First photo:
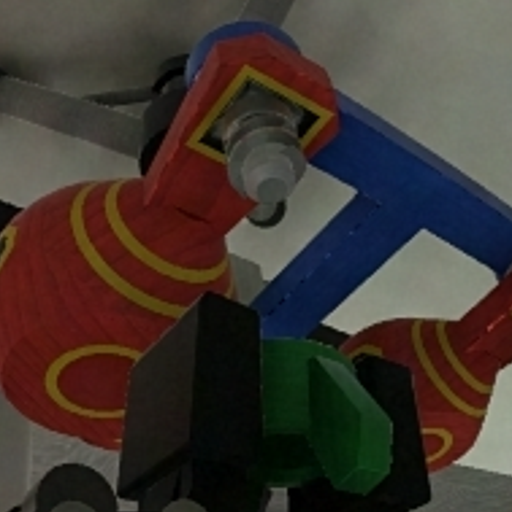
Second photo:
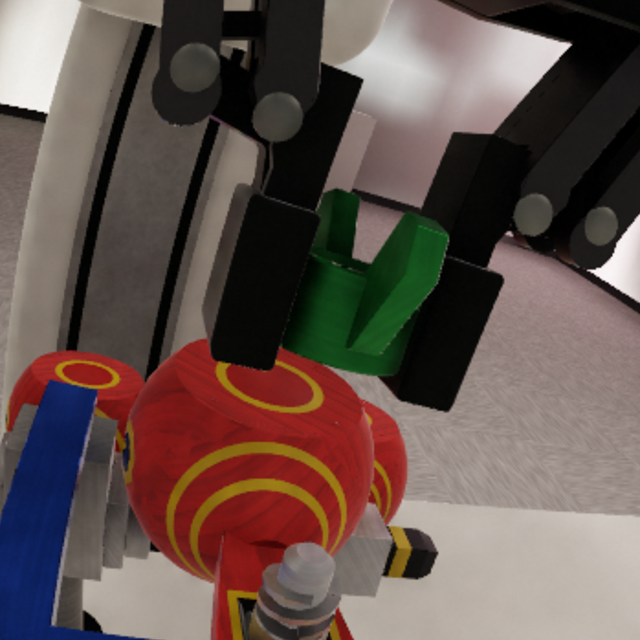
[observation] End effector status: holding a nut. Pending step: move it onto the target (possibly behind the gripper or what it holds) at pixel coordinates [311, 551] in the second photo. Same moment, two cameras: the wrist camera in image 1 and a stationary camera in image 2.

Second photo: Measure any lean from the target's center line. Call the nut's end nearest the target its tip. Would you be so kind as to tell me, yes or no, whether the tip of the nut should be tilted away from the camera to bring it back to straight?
Yes

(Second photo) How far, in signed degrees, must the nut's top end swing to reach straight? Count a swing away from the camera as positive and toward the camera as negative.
-8°

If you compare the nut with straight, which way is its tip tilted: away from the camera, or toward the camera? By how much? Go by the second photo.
Toward the camera, 8 degrees

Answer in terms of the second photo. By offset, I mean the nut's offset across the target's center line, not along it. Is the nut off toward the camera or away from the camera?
away from the camera

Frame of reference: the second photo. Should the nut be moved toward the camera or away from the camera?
toward the camera

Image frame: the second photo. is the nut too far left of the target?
yes
